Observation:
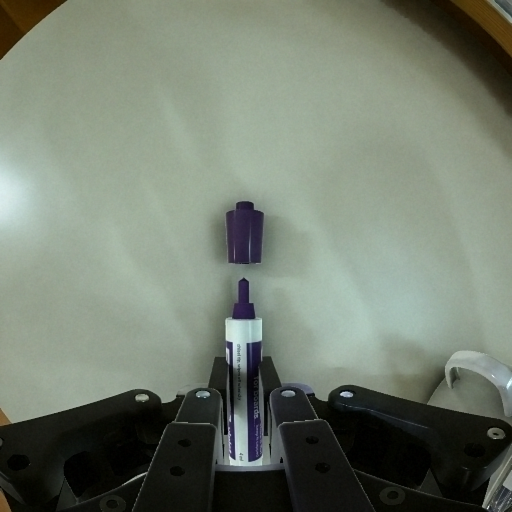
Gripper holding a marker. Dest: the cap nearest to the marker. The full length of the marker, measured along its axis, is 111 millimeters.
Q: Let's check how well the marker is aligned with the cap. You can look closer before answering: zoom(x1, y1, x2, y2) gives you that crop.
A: zoom(180, 230, 300, 350)
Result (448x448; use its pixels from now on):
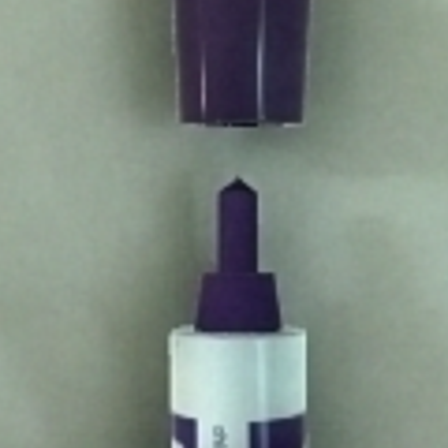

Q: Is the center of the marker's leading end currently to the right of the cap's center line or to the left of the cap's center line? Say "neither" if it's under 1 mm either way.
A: neither
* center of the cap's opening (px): [241, 125]
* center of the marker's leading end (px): [237, 176]
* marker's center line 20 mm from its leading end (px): [238, 337]
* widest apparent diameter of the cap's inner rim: 89 px
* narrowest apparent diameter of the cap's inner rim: 4 px
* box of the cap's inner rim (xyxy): [197, 123, 286, 127]
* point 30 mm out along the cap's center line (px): [242, 360]
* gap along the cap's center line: 6.4 mm
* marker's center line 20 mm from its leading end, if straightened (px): [238, 335]
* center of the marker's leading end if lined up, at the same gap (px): [241, 176]
